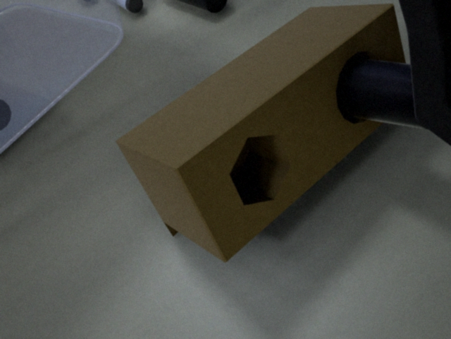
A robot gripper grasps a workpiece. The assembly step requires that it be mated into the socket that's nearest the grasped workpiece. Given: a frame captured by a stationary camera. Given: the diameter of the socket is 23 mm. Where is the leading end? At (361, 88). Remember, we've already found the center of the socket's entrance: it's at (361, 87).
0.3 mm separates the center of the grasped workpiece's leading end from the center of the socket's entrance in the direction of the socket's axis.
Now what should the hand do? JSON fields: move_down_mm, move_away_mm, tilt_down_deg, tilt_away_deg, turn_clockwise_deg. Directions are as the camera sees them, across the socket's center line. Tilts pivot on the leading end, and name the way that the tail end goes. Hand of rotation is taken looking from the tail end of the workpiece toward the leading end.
{"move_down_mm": -0.2, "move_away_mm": 0.2, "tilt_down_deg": -1, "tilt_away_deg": 0, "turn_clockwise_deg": 0}
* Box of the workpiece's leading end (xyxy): [341, 59, 380, 117]
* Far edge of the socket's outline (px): (383, 90)
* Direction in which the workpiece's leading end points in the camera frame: [-0.57, -0.24, 0.79]
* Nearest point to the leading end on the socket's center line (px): (361, 88)
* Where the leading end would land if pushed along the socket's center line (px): (360, 88)
